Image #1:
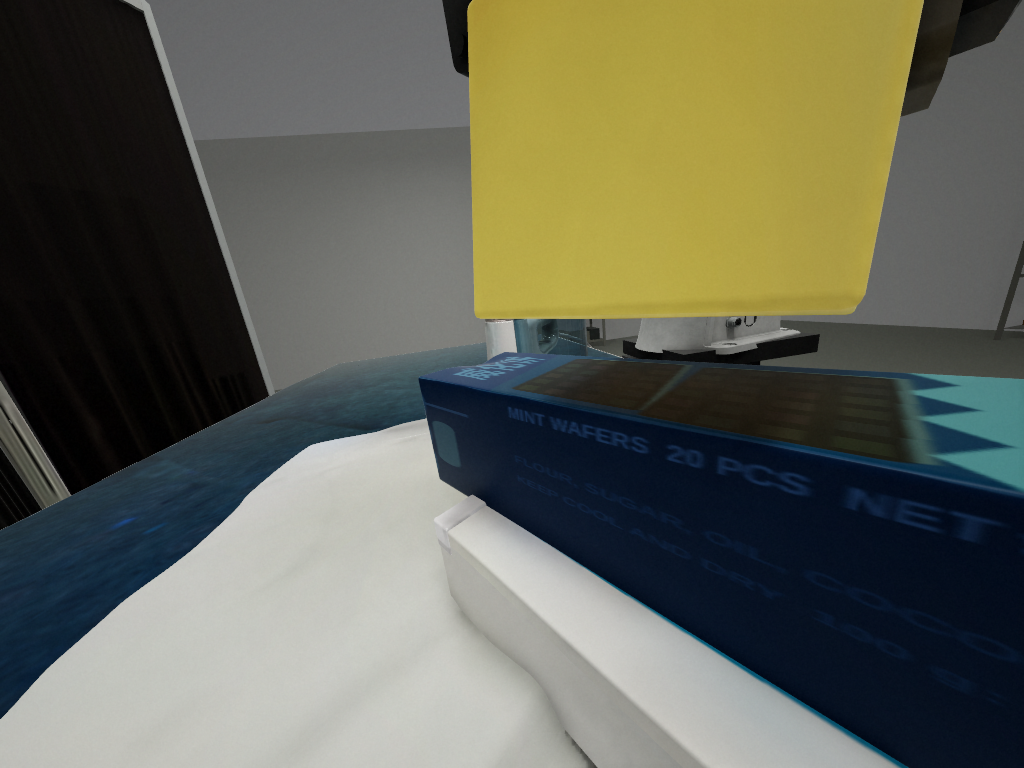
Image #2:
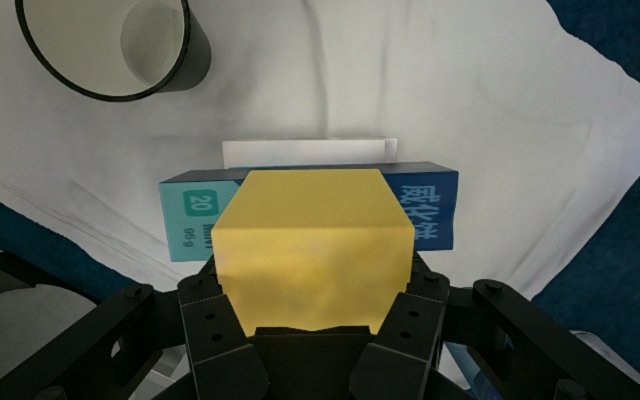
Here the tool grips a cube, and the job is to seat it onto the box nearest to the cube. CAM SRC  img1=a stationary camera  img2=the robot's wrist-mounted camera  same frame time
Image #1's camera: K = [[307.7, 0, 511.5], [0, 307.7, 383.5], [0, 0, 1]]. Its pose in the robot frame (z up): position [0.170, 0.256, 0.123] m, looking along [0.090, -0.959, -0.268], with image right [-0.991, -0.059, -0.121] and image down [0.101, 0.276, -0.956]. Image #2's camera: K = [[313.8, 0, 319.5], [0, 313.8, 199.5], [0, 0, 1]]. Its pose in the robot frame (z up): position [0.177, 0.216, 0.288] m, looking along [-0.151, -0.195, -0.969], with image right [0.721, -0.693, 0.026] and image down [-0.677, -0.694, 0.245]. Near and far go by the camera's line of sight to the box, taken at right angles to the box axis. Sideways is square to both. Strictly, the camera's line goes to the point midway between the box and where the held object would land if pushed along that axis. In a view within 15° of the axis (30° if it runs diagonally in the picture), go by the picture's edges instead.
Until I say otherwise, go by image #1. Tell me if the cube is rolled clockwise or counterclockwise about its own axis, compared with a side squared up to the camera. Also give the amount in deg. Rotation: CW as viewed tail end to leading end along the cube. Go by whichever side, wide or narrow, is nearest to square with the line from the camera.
21.8 deg clockwise

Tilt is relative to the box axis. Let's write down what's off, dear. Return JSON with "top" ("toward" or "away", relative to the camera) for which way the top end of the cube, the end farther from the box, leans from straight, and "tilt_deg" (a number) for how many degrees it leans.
{"top": "away", "tilt_deg": 6.8}

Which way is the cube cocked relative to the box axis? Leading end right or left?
Left

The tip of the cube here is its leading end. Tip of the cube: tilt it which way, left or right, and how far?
3.6° to the right

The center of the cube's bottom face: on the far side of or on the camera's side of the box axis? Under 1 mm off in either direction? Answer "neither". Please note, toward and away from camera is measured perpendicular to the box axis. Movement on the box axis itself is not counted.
neither

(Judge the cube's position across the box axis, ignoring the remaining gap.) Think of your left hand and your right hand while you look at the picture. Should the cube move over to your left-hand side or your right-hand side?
It should move over to the right-hand side.

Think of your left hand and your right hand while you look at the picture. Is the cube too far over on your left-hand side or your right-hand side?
It's too far over on the left-hand side.

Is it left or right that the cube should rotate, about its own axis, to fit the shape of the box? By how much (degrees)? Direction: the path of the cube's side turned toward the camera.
1.4 deg right
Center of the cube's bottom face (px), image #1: (659, 317)
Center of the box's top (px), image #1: (668, 382)
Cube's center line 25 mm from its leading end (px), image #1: (667, 214)
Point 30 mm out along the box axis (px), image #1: (669, 267)
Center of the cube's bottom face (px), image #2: (315, 226)
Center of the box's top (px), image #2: (311, 218)
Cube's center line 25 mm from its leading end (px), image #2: (315, 248)
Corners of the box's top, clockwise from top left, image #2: (156, 182), (460, 171), (454, 251), (170, 263)
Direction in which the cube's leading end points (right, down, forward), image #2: [-0.01, -0.37, 0.93]
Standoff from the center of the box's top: 18 mm
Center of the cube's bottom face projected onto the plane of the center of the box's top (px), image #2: (314, 217)
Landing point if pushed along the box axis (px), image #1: (659, 382)
